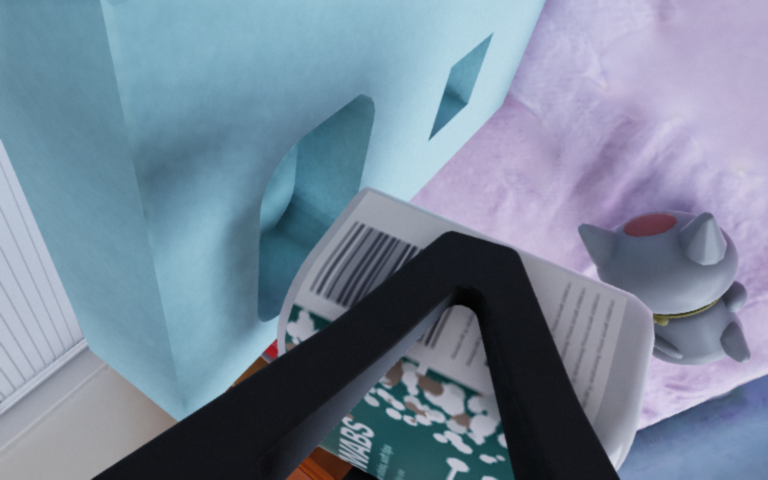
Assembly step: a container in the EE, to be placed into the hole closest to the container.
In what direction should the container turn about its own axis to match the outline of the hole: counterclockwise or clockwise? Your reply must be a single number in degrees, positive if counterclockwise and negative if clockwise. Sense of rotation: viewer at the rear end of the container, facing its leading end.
-1
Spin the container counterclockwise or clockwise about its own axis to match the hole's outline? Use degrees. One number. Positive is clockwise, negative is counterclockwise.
1
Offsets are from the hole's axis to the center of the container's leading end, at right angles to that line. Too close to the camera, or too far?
Too close.
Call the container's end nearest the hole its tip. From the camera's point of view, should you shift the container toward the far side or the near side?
The far side
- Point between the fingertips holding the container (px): (455, 337)
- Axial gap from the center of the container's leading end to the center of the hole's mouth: 18.2 mm
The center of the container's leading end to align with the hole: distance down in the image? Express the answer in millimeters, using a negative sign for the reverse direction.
-17.5
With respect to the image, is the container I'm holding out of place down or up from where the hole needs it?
down
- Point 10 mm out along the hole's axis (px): (346, 239)
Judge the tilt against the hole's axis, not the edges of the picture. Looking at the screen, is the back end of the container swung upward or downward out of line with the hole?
upward
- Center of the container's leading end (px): (328, 315)
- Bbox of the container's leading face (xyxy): [277, 186, 374, 427]
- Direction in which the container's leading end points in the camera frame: [-0.89, -0.39, 0.23]
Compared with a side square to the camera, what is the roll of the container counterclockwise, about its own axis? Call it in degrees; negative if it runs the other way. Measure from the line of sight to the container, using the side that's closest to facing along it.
-31
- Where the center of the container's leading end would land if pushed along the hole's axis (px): (268, 273)
